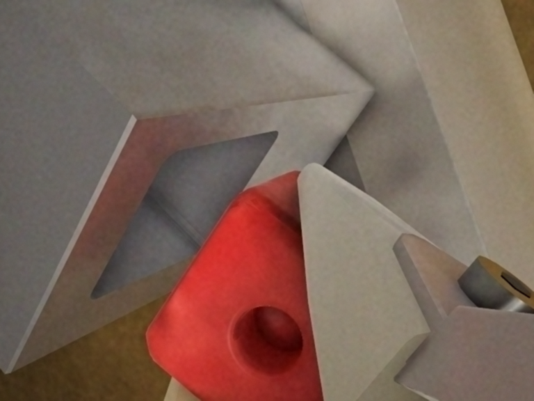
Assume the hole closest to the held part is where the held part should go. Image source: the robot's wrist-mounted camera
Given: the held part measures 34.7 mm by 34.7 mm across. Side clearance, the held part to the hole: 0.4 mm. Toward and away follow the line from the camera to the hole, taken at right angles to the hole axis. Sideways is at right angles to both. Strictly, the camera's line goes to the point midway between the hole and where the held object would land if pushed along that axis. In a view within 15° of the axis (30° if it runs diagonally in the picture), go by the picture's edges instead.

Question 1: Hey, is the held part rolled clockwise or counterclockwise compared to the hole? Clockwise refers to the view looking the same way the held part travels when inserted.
clockwise

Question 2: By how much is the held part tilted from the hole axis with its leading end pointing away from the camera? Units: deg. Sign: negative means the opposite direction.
-6

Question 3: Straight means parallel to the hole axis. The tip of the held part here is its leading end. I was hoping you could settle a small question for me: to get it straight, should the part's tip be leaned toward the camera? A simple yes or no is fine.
No

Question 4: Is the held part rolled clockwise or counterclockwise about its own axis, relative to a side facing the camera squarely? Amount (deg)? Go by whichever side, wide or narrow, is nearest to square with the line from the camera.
counterclockwise, 24°

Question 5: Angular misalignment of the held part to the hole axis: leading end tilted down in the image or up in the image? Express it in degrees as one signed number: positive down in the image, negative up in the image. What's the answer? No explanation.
6

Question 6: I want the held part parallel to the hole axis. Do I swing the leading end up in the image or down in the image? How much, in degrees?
up, 6°

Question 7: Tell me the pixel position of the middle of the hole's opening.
x=189, y=211

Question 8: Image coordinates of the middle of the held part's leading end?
x=222, y=246

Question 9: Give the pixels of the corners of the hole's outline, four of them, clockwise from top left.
x=168, y=152, x=282, y=129, x=203, y=250, x=85, y=303

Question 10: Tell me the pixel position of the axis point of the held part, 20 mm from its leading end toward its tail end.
x=308, y=315

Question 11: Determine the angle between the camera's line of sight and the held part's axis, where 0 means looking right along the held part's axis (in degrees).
80°

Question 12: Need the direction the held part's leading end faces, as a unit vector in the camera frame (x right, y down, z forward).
[-0.78, -0.60, 0.16]

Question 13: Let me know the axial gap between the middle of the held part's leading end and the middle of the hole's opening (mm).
9.6 mm

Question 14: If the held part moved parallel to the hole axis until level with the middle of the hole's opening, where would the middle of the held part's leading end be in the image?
x=188, y=212
